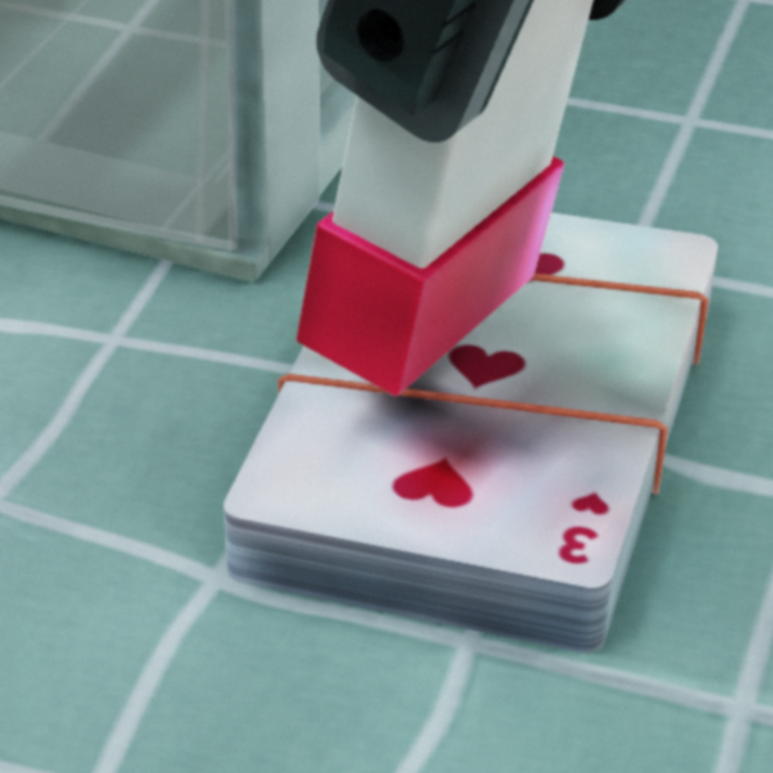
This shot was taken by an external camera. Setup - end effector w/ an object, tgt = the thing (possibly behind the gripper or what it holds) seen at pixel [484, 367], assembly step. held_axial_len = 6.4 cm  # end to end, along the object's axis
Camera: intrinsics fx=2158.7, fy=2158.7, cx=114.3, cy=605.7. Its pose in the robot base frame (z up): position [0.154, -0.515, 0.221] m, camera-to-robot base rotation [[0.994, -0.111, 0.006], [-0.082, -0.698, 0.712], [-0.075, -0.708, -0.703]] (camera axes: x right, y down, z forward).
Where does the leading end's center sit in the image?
(416,309)

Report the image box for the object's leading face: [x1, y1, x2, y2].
[293, 226, 534, 399]

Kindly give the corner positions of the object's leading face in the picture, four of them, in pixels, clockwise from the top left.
(293,342), (436,226), (534,277), (396,399)

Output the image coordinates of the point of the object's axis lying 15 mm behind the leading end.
(436,225)

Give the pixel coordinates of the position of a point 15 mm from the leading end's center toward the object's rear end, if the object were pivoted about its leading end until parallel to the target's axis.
(419,223)

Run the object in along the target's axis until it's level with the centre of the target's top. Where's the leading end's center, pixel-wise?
(414,388)

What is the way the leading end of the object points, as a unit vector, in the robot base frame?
[-0.15, 0.05, -0.99]

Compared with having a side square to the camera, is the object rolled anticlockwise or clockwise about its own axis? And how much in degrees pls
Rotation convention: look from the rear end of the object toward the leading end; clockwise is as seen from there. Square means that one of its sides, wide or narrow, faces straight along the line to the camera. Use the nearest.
25° clockwise

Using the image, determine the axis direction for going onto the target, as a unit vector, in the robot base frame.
[0.00, 0.00, -1.00]

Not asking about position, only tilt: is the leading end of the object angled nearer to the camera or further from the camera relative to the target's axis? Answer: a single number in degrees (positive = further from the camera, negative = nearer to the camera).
1

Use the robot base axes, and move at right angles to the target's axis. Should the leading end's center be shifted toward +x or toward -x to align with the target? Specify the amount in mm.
11.1 mm +x

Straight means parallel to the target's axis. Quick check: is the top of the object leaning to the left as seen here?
No.

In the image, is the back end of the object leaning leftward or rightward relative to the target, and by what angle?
Rightward, 9°

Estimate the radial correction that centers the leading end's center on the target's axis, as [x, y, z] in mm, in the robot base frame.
[11.1, 3.0, 0.0]

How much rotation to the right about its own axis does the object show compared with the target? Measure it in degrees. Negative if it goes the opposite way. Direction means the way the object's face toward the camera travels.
-18

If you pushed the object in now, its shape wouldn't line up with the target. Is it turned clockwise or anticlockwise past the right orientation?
It's turned clockwise past it.

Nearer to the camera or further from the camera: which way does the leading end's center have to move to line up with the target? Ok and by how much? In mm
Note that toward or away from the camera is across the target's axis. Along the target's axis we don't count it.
5.4 mm further

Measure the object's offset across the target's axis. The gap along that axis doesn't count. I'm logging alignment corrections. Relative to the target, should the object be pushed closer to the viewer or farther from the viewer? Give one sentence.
It should be pushed farther from the viewer.
